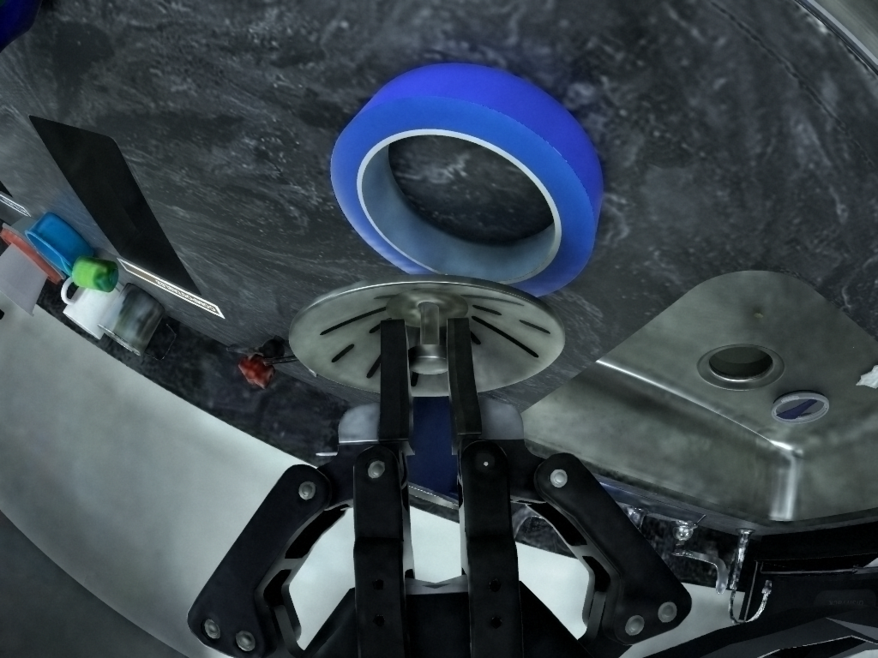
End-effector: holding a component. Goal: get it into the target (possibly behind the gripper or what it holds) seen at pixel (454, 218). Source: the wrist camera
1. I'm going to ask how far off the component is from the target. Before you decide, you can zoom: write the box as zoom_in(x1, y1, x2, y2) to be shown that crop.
zoom_in(310, 80, 700, 470)
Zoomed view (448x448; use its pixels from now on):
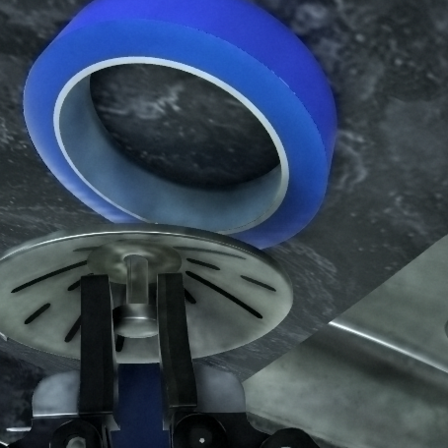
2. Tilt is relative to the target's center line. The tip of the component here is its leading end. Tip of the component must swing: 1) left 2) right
2
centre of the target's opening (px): (165, 159)
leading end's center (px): (133, 258)
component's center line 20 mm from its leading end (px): (133, 323)
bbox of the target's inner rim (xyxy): [59, 63, 281, 232]
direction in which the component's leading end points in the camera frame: [-0.02, -0.90, 0.44]
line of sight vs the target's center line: 50.2°
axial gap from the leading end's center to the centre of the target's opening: 39 mm
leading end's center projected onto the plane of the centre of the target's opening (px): (176, 162)
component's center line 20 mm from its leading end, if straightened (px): (107, 318)
